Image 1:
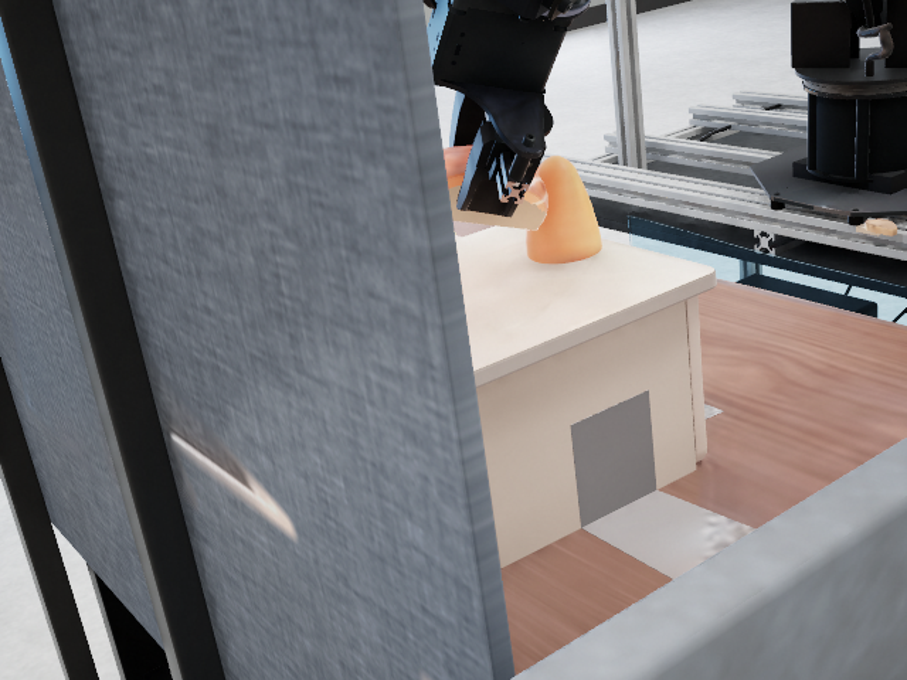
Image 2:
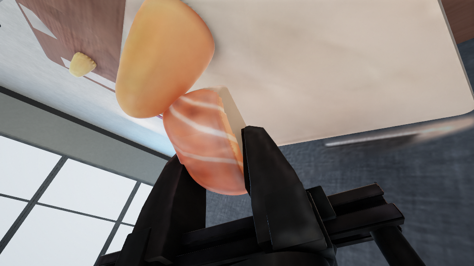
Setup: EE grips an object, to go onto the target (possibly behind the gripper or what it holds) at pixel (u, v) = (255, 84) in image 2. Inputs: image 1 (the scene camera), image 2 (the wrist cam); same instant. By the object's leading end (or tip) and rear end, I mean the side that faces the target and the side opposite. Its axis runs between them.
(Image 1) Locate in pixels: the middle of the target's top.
(493, 282)

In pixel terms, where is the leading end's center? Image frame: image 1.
(481, 210)

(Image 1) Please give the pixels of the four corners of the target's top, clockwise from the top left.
(282, 295), (521, 215), (721, 268), (452, 377)

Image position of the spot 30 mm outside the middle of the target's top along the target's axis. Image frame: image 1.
(485, 220)

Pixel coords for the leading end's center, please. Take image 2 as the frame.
(222, 130)

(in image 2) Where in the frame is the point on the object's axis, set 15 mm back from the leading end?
(215, 150)

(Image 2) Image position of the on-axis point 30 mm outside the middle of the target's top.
(241, 129)

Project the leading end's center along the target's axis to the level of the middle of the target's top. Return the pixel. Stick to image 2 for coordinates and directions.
(238, 86)

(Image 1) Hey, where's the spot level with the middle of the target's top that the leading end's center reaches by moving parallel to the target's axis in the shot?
(489, 274)

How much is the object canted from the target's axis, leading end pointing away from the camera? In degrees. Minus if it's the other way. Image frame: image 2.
24.7

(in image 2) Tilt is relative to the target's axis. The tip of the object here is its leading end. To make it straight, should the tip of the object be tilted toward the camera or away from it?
The tip should be tilted 24.7° toward the camera.

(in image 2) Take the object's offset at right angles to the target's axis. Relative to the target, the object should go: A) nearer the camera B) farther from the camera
A

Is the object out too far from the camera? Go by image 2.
Yes

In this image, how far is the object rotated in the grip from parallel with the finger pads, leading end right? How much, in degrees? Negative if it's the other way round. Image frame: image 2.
13.3

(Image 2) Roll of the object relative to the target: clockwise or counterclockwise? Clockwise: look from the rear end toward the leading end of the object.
clockwise

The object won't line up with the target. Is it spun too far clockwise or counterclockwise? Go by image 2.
It's spun 23.9° too far clockwise.

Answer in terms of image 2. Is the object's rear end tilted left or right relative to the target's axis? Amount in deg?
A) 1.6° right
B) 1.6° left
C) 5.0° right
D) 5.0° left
A

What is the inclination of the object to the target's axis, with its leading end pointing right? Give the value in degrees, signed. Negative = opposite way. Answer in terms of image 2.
-1.6

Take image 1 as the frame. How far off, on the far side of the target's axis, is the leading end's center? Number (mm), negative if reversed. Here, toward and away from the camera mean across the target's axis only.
11.1
